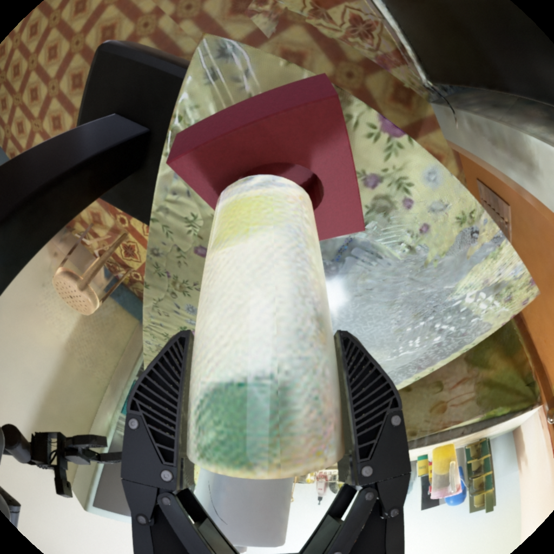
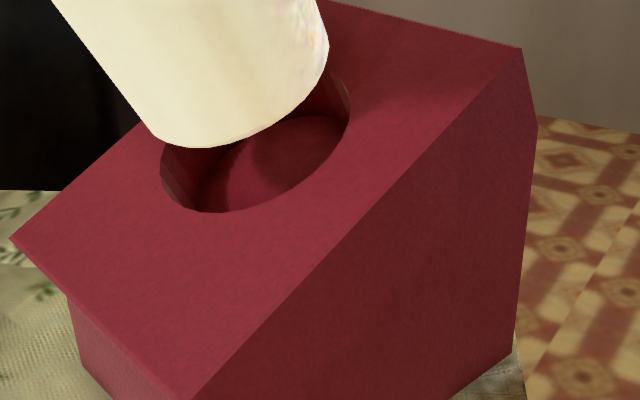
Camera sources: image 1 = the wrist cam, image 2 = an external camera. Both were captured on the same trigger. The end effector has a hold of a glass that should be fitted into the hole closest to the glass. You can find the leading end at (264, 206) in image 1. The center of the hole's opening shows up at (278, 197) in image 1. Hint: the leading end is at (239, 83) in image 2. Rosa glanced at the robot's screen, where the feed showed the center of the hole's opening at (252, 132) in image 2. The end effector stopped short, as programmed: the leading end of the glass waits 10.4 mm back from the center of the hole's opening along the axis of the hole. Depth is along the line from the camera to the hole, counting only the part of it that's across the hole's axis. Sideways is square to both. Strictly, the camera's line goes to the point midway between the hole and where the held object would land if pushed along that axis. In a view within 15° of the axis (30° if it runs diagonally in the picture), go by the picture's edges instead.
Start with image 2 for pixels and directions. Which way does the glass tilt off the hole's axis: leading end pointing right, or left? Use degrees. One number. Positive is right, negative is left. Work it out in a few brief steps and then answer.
Leading end at (239, 83)
20 mm back along its center line: (207, 24)
If it were straight, that would be at (206, 25)
The difference has a component of 1.3 px right
At about 3.84 px/mm, that's 1.3 / 3.84 = 0.3 mm
Its rear end leans asin(0.3 / 20) = 1° that way, so its leading end points left
So: -1
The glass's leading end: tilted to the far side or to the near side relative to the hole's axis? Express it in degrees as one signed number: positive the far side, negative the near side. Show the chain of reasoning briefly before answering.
Leading end at (239, 83)
20 mm back along its center line: (207, 24)
If it were straight, that would be at (206, 25)
The difference has a component of 1.3 px to the far side
At about 1.84 px/mm, that's 1.3 / 1.84 = 0.7 mm
Its rear end leans asin(0.7 / 20) = 2° that way, so its leading end points to the near side
So: -2
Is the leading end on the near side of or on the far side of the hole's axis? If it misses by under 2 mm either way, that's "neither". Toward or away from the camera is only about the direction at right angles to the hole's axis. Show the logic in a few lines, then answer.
Image 2: leading end at (239, 83), hole at (252, 132)
Image 1: leading end at (264, 206), hole at (278, 197)
Let g be the gap along the axis, d the offset away from image 2's camera, and s the offset to the right in image 2
s ≈ 3.5 mm
In image 2 it looks 13.6 mm out along the axis: 0.81 g + 0.59 d - 0.01 s = 13.6
In image 1 it looks -8.5 mm across the axis (right is positive): -1.0 d + 0.07 s = -8.5
Solving: g = 10.5 mm, d = 8.7 mm
So: Far side
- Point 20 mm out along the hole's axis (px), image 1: (280, 222)
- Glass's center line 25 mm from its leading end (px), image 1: (263, 242)
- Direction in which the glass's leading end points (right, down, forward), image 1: [-0.02, -0.91, 0.41]
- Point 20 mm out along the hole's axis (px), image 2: (220, 78)
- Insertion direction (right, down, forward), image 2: [0.35, 0.64, 0.68]
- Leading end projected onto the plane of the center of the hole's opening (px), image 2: (254, 110)
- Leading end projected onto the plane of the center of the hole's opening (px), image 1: (263, 193)
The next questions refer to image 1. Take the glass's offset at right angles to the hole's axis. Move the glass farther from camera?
Yes
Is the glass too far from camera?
No
